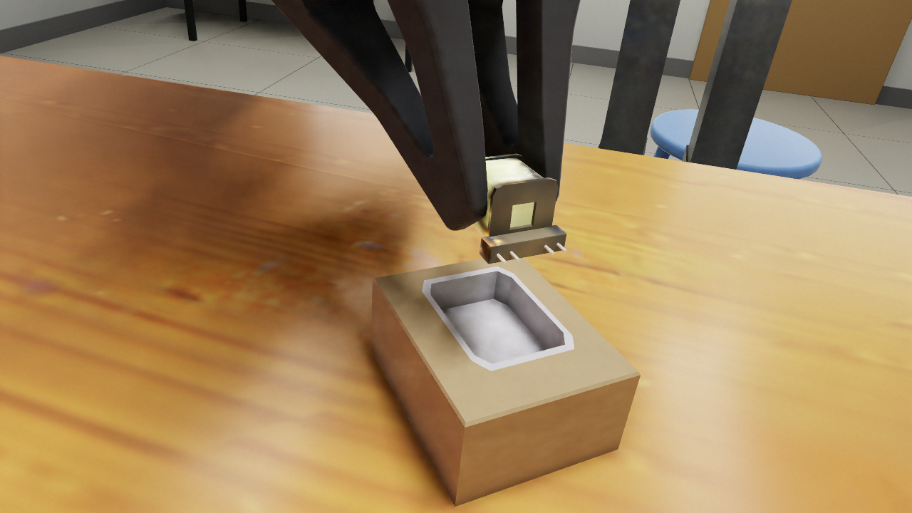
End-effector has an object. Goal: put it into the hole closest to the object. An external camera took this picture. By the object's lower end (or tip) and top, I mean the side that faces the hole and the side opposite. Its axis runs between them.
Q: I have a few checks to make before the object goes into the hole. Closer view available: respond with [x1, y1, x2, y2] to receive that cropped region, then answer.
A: [310, 100, 630, 420]
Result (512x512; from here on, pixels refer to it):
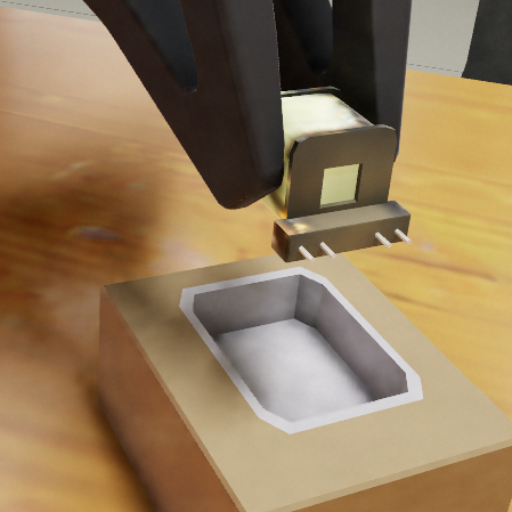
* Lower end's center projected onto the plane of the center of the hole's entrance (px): (289,356)
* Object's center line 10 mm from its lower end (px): (317,142)

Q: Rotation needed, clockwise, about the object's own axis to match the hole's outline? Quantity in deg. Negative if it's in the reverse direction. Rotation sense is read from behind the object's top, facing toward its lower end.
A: -1
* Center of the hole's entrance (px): (295,340)

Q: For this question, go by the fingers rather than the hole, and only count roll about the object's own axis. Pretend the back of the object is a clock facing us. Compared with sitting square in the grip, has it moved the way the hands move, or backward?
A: It has moved the way the hands move, 2°.

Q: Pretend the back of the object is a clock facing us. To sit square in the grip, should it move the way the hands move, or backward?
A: It should move backward, 2°.
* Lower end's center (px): (308,214)

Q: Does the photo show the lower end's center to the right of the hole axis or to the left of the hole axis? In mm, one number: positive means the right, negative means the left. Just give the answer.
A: -0.6
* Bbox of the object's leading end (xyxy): [207, 163, 420, 276]

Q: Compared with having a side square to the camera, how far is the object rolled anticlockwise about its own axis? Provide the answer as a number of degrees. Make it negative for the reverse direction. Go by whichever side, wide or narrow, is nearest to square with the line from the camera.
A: 31

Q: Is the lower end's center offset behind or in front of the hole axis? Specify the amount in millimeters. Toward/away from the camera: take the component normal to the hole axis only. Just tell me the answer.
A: In front, 3.9 mm

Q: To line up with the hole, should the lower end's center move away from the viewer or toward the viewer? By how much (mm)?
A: Away, 3.9 mm
